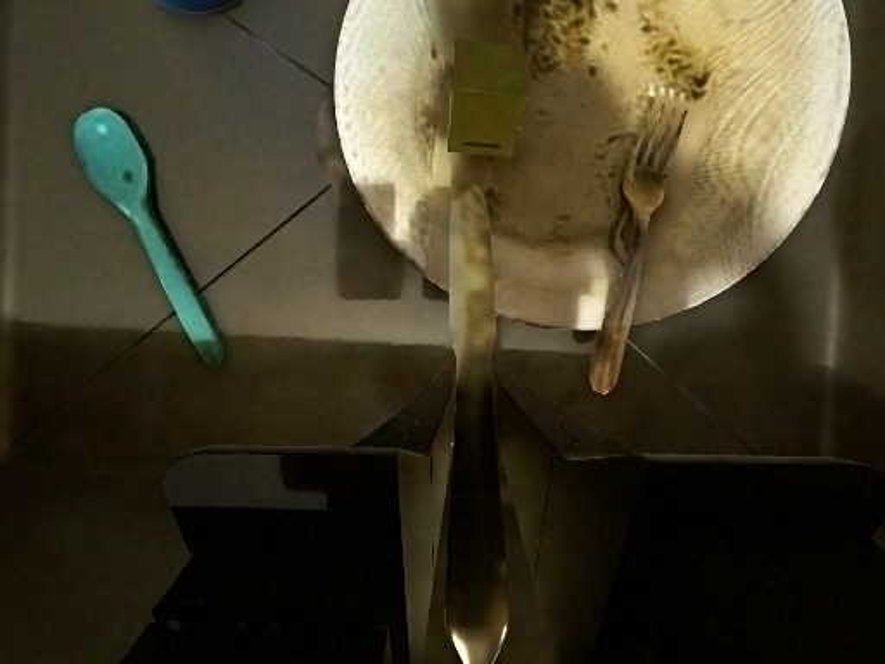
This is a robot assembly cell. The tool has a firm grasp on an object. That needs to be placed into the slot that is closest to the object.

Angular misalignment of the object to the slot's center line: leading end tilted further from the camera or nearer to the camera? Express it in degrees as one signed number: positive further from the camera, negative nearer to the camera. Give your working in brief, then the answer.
If it were straight, the object would be seen about 40° from end-on
It's seen about 41° from end-on
Its back end leans 41 - 40 = 1° further from the camera, so its leading end points nearer to the camera
So: -1
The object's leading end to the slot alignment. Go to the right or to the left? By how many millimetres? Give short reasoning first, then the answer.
Leading end at (468, 182), slot at (481, 145)
Gap along the axis ≈ 23.8 mm
Pushed straight in, it lands at (468, 149)
Its miss has a component of 13.1 px to the left
Scale that way ≈ 2.02 px/mm
Offset = 13.1 / 2.02 = 6.5 mm
So: 6.5 mm right
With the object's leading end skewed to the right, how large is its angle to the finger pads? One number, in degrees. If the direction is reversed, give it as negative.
1
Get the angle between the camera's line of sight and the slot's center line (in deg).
35
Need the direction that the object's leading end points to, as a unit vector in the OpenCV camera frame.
[0.03, -0.91, 0.41]
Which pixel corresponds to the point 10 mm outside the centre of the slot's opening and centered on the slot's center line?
(482, 158)
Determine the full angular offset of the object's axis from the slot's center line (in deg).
0
